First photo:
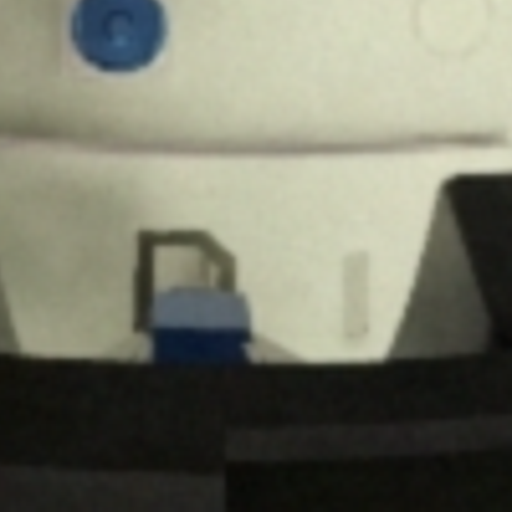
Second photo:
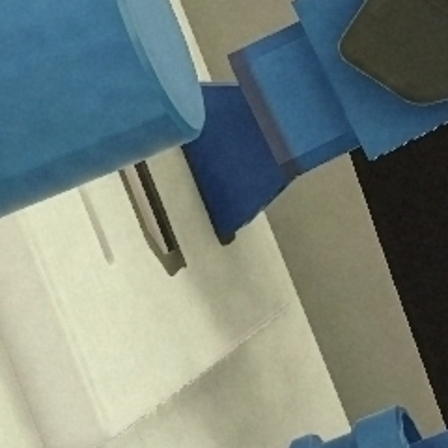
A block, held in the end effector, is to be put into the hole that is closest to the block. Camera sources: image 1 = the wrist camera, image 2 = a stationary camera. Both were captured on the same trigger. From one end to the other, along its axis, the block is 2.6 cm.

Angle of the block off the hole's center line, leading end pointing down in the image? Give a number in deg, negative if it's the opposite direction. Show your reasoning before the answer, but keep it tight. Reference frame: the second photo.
Leading end at (258, 117)
10 mm back along its center line: (332, 81)
If it were straight, that would be at (333, 87)
The difference has a component of 6.1 px up in the image
At about 8.21 px/mm, that's 6.1 / 8.21 = 0.7 mm
Its tail end leans asin(0.7 / 10) = 4° that way, so its leading end points down in the image
Final answer: +4

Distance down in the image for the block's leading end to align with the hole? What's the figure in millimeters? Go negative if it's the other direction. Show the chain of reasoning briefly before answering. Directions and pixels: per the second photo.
Leading end at (258, 117), hole at (139, 184)
Gap along the axis ≈ 17.1 mm
Pushed straight in, it lands at (132, 168)
Its miss has a component of 17.4 px up in the image
Scale that way ≈ 8.07 px/mm
Offset = 17.4 / 8.07 = 2.2 mm
Final answer: +2.2

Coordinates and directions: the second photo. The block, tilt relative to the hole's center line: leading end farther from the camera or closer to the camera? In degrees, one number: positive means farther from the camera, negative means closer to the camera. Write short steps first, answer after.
Leading end at (258, 117)
10 mm back along its center line: (332, 81)
If it were straight, that would be at (333, 87)
The difference has a component of 1.0 px farther from the camera
At about 1.27 px/mm, that's 1.0 / 1.27 = 0.8 mm
Its tail end leans asin(0.8 / 10) = 5° that way, so its leading end points closer to the camera
Final answer: -5
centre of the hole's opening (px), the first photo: (184, 301)
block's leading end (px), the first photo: (196, 339)
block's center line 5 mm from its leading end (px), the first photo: (196, 350)
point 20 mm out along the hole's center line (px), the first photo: (195, 330)
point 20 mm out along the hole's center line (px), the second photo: (287, 125)
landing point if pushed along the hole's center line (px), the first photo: (187, 313)
